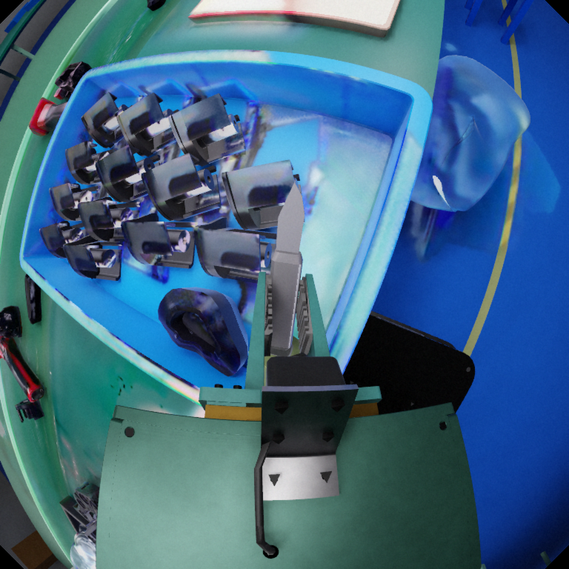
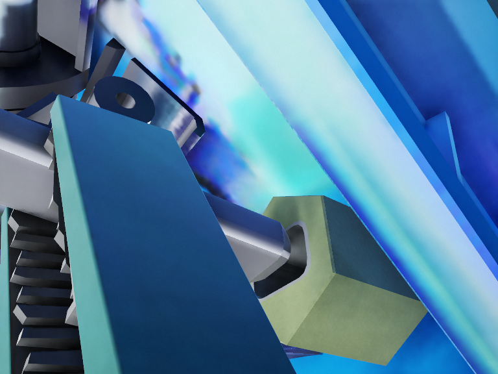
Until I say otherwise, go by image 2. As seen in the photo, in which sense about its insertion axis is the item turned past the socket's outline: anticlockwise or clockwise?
anticlockwise
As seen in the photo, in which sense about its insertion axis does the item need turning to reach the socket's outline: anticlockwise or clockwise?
clockwise
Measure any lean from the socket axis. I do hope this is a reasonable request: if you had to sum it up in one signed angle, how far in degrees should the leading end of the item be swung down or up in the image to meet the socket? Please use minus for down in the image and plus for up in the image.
+2°
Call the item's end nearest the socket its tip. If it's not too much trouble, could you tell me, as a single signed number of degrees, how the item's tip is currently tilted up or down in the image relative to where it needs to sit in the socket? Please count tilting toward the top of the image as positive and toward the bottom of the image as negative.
-2°
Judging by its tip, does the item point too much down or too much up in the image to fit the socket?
down
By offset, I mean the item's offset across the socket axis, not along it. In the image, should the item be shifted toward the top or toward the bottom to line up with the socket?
Toward the bottom
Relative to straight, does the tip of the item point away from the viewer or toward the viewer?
toward
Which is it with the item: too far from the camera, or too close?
Too close to the camera, 1.7 mm.
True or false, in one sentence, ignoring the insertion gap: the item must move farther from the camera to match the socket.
True, it must move farther from the camera.
